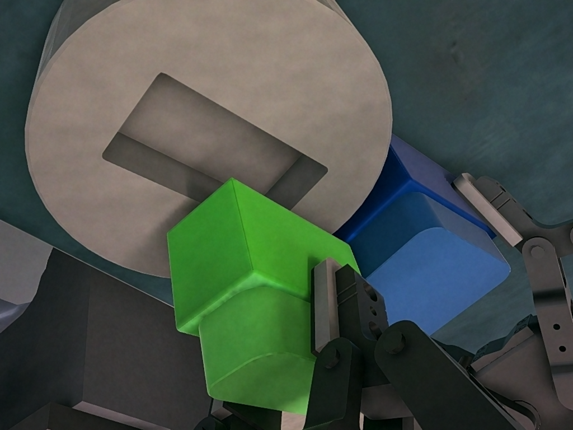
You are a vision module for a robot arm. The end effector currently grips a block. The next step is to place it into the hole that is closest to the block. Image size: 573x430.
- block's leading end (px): (265, 239)
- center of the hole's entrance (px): (222, 164)
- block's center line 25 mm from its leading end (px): (280, 297)
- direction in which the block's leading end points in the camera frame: [-0.23, -0.74, 0.63]
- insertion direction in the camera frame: [-0.22, -0.67, 0.71]
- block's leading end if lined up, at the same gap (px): (225, 174)
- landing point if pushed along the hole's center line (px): (262, 228)
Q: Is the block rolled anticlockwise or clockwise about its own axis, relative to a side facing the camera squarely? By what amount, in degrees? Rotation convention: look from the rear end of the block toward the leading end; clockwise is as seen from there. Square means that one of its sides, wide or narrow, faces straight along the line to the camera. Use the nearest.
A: 35 degrees anticlockwise
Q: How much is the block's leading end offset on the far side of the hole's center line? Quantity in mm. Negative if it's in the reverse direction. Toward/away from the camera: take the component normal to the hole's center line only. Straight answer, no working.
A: +33.1
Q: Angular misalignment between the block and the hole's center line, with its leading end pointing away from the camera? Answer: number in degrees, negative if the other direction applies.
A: -6
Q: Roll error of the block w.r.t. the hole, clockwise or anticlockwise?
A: clockwise
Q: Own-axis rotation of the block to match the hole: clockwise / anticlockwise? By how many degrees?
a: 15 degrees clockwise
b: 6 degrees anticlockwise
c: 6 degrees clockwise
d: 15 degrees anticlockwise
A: b
